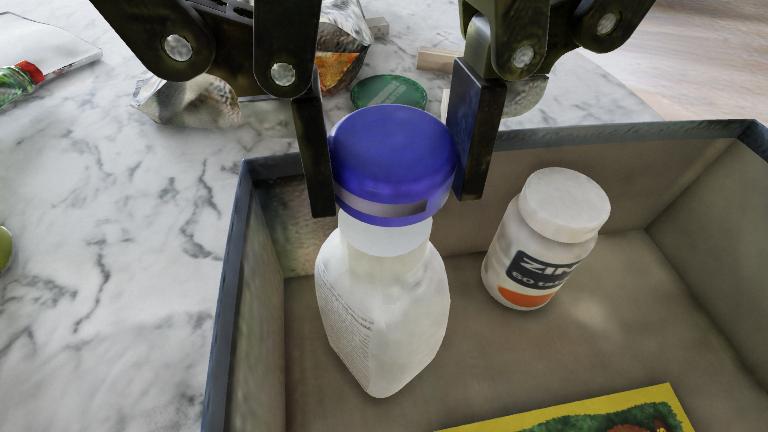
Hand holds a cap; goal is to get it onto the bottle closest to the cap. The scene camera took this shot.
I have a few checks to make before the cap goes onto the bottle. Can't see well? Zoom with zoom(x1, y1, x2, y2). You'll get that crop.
zoom(260, 70, 510, 320)
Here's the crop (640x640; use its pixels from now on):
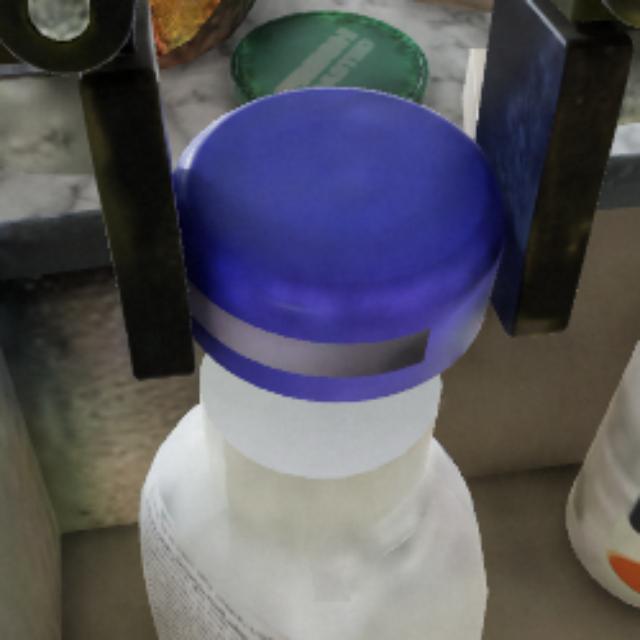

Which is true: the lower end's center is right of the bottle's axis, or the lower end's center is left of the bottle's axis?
right

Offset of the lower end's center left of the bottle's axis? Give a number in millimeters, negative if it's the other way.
-0.9

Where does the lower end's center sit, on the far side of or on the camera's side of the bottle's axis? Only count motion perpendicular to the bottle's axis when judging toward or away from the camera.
camera's side

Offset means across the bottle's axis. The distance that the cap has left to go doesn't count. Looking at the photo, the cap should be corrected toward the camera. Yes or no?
No

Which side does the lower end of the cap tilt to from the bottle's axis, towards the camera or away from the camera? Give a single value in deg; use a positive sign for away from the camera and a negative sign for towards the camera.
0.7

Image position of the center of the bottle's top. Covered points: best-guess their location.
(320, 376)

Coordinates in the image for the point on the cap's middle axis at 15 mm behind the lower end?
(340, 194)

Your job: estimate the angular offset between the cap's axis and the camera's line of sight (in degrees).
43.4°

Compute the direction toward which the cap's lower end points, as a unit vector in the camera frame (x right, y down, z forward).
[-0.04, 0.61, 0.79]

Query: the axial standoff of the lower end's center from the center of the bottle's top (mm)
24.0 mm

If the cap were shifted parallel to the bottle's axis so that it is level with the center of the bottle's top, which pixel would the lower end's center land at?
(325, 396)
